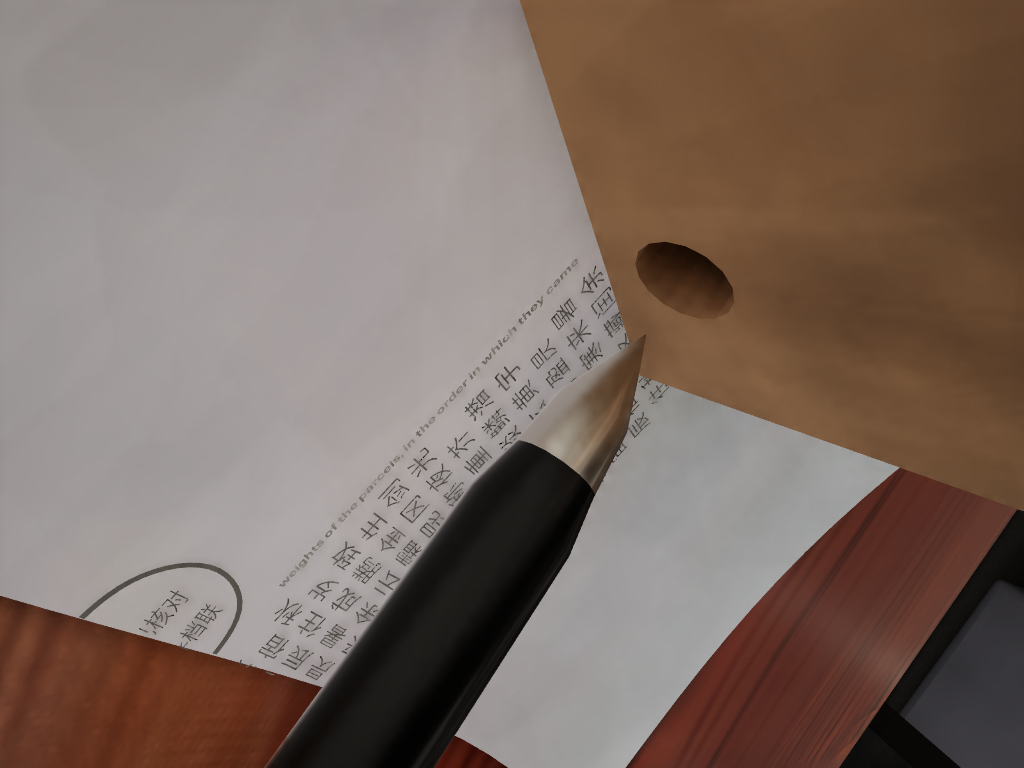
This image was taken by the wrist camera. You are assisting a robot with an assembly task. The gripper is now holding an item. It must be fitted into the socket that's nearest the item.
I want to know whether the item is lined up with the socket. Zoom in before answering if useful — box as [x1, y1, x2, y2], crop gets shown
[330, 130, 800, 600]
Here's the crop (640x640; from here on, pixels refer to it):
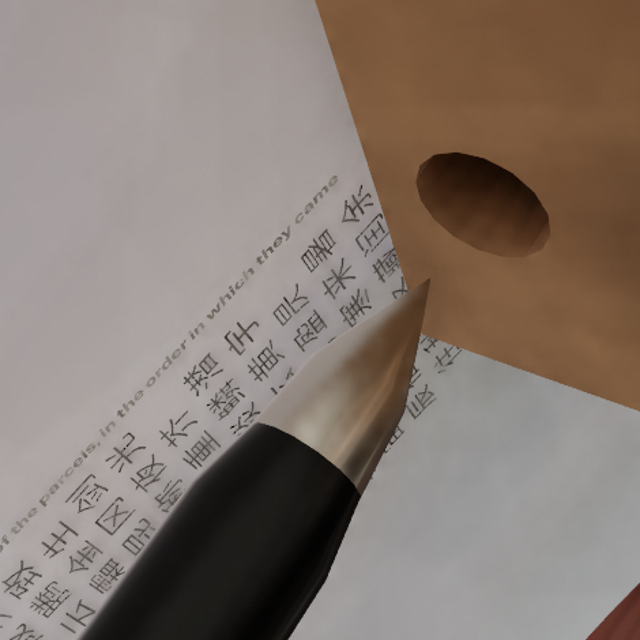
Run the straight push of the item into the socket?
Yes. It's lined up and straight, so push it straight in.
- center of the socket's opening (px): (480, 207)
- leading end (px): (430, 277)
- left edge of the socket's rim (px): (418, 168)
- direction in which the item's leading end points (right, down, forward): [0.57, -0.77, 0.30]
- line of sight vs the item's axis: 63 deg
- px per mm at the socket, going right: 15.1
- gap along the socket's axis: 6 mm
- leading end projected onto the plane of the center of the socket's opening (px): (476, 208)
